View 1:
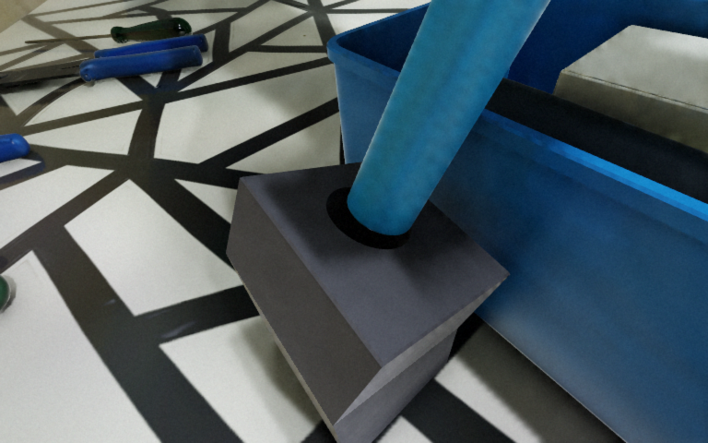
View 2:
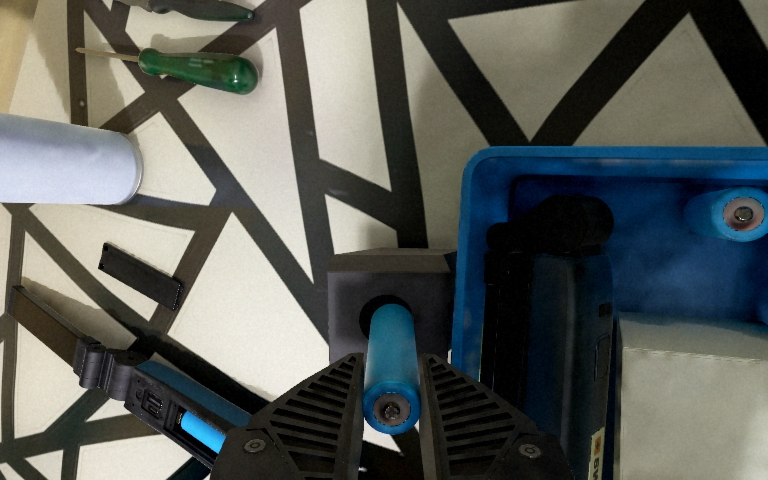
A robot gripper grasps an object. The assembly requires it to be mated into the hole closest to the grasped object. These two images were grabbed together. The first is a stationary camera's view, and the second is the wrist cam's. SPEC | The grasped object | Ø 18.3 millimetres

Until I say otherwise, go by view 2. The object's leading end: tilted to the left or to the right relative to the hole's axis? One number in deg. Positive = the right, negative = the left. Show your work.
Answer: Leading end at [392, 323]
50 mm back along its center line: [391, 381]
If it were straight, that would be at [394, 381]
The difference has a component of 2.7 px to the left
At about 2.97 px/mm, that's 2.7 / 2.97 = 0.9 mm
Its rear end leans asin(0.9 / 50) = 1° that way, so its leading end points to the right
So: +1
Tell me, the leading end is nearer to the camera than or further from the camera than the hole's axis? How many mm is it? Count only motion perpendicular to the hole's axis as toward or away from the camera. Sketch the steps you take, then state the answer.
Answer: View 2: leading end at [392, 323], hole at [386, 320]
View 1: leading end at [379, 211], hole at [369, 215]
Let g be the gap along the axis, d the offset away from view 2's camera, and s the offset to the right in view 2
s ≈ 2.4 mm
In view 2 it looks 1.1 mm out along the axis: 0.38 g + 0.92 d - 0.01 s = 1.1
In view 1 it looks 2.1 mm out along the axis: 0.82 g - 0.29 d + 0.49 s = 2.1
Solving: g = 1.4 mm, d = 0.7 mm
So: 0.7 mm further
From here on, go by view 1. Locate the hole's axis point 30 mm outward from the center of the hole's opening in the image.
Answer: [422, 110]
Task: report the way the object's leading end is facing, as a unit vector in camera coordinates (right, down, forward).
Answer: [-0.34, 0.72, 0.61]
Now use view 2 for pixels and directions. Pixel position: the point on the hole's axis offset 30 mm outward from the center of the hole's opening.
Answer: [386, 351]
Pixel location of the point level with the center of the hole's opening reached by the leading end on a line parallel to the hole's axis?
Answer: [392, 321]
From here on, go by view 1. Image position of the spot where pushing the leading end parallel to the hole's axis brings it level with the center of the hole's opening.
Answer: [377, 215]
